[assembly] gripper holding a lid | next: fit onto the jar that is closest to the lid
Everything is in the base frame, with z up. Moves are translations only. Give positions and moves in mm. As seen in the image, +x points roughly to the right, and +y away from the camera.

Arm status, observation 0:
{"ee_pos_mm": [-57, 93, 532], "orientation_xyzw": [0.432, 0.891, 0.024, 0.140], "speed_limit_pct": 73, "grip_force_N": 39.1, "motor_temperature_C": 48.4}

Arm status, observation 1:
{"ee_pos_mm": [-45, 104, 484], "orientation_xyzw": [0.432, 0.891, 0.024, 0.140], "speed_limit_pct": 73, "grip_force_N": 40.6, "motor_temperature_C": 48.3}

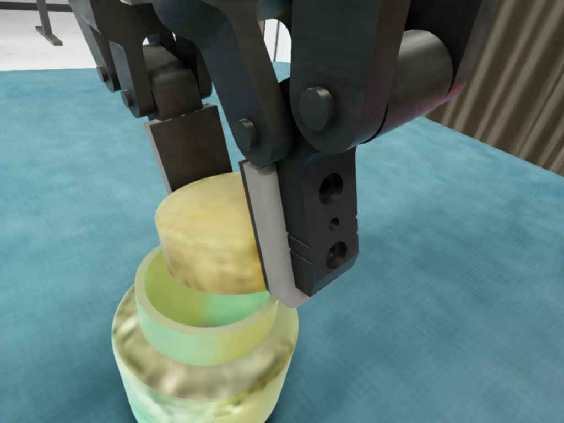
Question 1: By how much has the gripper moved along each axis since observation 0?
[12, 11, -48]
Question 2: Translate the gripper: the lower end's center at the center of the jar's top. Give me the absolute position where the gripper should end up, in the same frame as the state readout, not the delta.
[-54, 97, 477]
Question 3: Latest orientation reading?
[0.432, 0.891, 0.024, 0.140]
